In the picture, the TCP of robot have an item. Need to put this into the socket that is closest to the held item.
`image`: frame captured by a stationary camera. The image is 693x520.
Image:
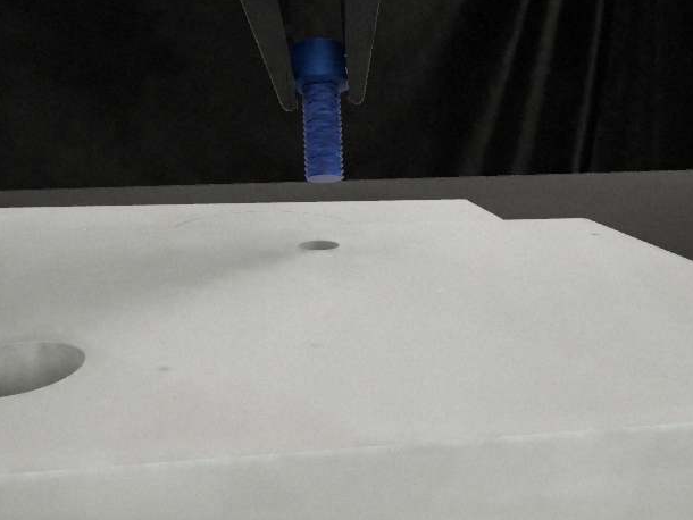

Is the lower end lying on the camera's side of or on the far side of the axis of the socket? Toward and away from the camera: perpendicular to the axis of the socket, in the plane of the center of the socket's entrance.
camera's side
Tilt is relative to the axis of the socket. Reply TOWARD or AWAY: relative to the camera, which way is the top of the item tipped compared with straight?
AWAY
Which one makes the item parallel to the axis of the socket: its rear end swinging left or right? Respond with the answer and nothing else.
right
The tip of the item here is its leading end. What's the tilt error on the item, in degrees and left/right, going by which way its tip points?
2° right
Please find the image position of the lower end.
x=324, y=179
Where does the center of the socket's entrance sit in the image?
x=318, y=244
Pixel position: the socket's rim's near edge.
x=318, y=249
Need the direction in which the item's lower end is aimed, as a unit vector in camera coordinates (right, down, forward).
[0.05, 0.99, -0.12]
